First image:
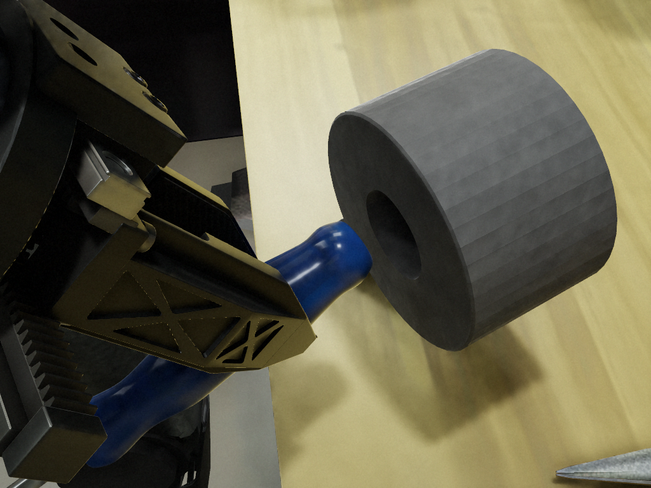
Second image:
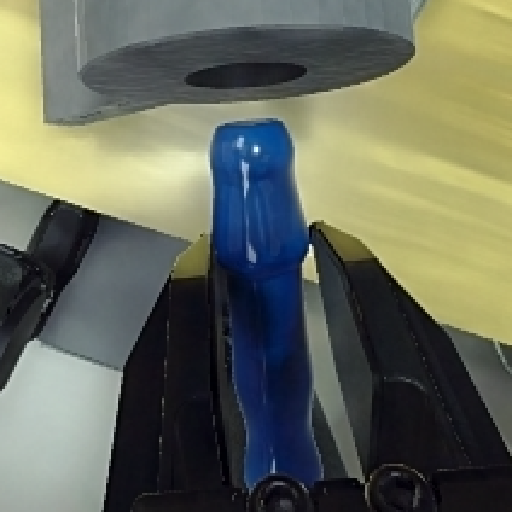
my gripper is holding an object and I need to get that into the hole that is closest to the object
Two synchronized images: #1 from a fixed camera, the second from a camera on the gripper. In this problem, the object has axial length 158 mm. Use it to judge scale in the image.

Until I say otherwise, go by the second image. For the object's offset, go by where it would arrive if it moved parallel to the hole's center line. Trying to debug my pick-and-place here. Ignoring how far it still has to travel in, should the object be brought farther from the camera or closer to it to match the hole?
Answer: Farther
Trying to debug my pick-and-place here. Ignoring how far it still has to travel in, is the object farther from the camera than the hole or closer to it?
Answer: Closer
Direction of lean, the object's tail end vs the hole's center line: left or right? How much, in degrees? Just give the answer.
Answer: right, 1 degree
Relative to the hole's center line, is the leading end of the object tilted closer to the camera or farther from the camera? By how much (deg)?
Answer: closer, 12 degrees
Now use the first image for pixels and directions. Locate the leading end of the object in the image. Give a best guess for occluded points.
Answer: (358, 241)
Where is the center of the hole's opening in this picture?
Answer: (392, 235)
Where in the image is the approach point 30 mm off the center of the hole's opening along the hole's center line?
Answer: (298, 283)
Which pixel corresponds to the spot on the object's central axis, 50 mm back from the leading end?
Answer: (206, 353)
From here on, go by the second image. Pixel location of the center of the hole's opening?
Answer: (245, 76)
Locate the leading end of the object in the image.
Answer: (248, 122)
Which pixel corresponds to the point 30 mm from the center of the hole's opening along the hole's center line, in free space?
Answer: (254, 210)
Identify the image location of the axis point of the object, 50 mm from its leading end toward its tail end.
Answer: (269, 339)
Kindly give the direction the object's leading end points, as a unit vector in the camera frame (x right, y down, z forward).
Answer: [-0.10, -0.99, -0.14]
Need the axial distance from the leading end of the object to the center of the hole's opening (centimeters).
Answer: 1.1 cm
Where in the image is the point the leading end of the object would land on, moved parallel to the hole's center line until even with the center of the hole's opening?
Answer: (245, 73)
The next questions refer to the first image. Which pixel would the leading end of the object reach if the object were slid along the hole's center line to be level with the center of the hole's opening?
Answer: (391, 224)
